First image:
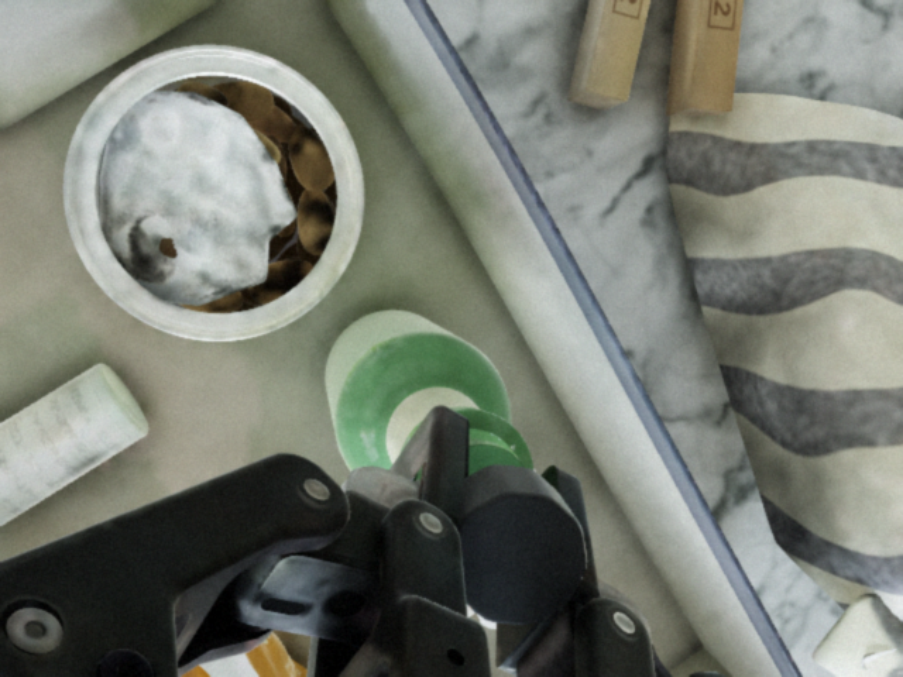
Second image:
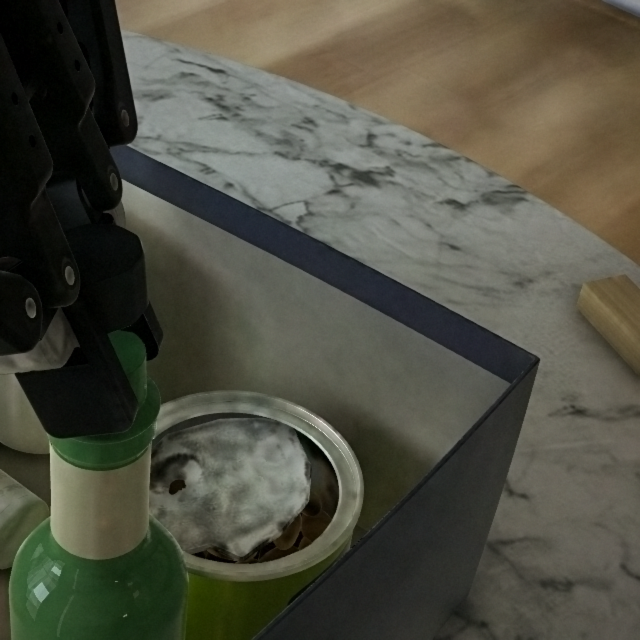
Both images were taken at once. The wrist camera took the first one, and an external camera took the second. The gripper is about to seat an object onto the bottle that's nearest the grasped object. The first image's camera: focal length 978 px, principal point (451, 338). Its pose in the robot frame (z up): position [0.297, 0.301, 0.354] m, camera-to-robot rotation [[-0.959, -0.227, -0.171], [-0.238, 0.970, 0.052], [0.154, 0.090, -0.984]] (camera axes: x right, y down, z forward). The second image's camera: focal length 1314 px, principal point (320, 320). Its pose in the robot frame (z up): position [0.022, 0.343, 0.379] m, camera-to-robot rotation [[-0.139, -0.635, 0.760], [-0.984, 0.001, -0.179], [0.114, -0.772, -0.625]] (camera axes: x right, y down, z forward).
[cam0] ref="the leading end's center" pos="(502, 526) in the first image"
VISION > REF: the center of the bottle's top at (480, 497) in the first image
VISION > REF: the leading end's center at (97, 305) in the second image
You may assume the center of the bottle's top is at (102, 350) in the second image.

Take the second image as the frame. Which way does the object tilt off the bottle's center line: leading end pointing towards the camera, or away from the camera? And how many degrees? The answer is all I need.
1° towards
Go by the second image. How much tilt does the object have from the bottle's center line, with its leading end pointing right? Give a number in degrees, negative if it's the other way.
6
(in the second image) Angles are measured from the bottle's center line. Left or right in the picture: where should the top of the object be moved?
Right
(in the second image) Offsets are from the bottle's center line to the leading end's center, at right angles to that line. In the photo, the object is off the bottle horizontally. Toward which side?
The left side
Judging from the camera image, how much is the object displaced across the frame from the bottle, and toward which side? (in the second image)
1.1 mm toward the left
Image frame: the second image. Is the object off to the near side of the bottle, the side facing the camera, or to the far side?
near
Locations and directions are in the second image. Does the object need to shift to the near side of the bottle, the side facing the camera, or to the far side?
far
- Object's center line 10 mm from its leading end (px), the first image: (511, 549)
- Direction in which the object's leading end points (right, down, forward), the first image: [-0.11, -0.18, 0.98]
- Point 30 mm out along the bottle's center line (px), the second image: (103, 245)
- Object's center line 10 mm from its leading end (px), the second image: (93, 268)
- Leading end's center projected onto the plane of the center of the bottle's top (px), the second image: (97, 354)
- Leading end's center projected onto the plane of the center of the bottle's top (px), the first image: (486, 504)
